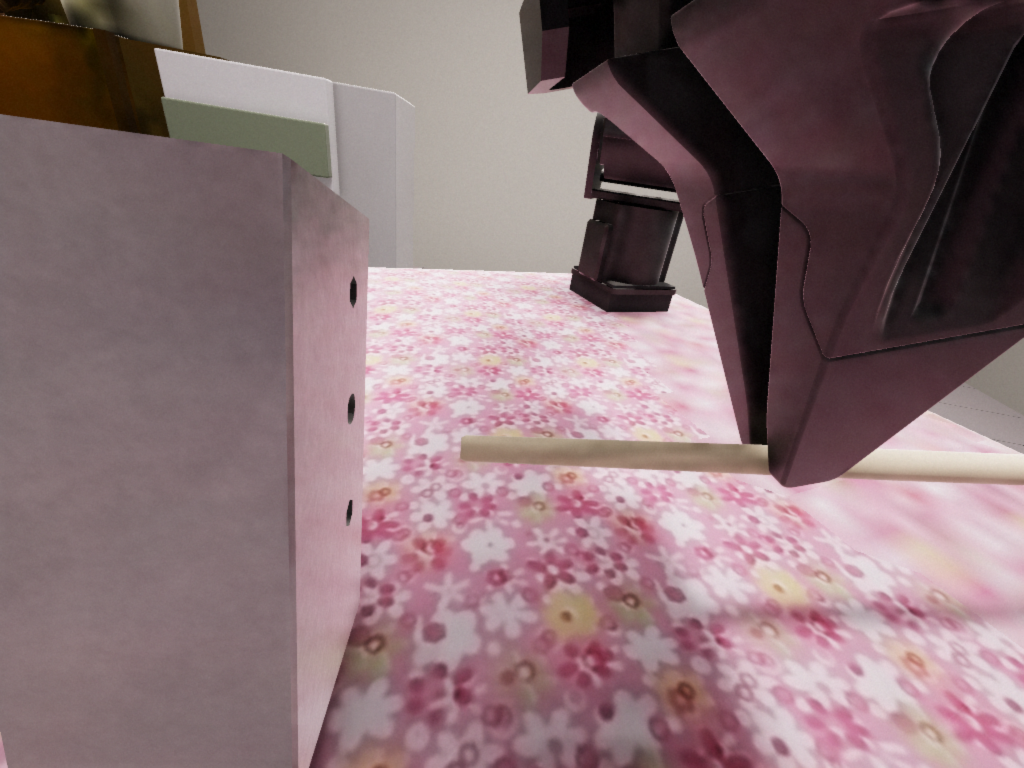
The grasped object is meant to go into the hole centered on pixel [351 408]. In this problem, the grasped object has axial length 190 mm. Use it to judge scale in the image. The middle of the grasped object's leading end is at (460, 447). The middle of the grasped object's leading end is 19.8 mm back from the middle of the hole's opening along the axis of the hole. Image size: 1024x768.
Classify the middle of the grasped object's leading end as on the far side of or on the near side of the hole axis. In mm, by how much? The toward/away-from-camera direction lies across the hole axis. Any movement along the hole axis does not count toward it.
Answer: near side, 4.6 mm
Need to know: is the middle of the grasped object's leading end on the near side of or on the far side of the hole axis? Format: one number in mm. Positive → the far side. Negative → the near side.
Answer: -4.6
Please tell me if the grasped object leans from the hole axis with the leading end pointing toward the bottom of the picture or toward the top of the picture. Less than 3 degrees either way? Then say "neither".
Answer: neither
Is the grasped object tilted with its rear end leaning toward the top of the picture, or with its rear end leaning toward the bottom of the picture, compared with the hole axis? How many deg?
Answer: 0 degrees
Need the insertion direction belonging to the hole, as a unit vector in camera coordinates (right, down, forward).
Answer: [-0.99, -0.07, -0.15]
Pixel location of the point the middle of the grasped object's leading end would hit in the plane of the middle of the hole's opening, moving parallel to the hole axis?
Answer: (341, 442)
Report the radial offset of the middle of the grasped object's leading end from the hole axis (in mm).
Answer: 7.4 mm
